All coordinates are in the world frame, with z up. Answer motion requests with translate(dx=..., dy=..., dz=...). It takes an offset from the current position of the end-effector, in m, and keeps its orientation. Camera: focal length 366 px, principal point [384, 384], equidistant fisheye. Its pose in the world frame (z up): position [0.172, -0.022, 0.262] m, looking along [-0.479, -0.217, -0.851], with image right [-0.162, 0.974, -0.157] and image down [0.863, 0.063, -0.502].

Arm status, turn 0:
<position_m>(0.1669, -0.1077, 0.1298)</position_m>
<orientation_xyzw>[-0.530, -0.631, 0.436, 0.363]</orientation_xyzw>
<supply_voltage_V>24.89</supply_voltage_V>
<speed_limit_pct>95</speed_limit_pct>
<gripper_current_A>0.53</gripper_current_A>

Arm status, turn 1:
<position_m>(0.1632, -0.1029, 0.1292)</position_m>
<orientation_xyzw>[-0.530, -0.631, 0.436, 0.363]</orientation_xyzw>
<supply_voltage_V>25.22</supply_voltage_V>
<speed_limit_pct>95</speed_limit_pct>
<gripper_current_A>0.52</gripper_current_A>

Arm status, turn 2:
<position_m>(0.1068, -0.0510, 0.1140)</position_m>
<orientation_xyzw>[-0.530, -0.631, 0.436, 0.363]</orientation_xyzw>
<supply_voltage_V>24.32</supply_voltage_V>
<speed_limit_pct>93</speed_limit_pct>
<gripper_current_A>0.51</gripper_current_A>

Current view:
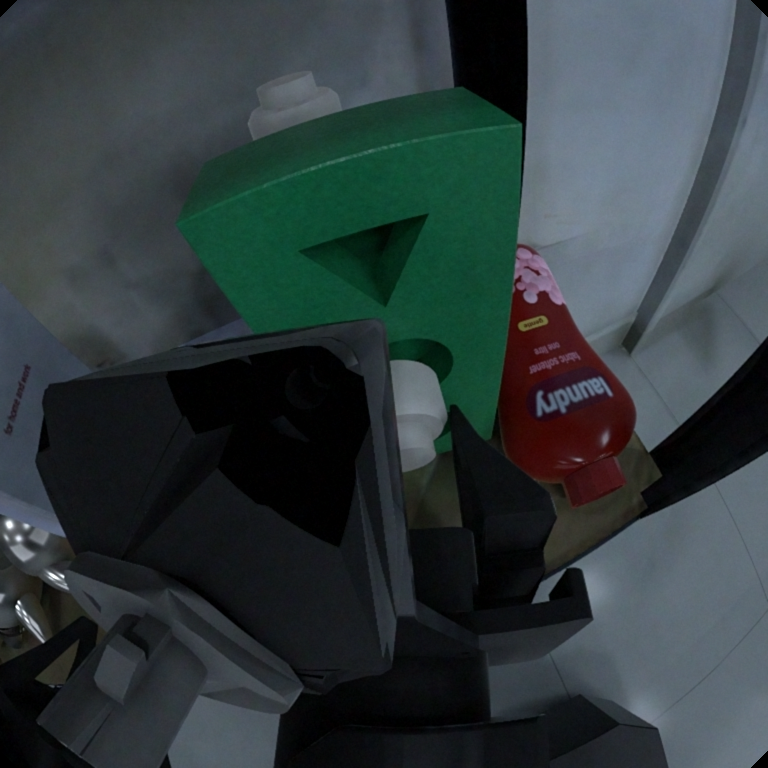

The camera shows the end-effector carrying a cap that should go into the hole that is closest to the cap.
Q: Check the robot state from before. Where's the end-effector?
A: (0.1068, -0.0510, 0.1140)
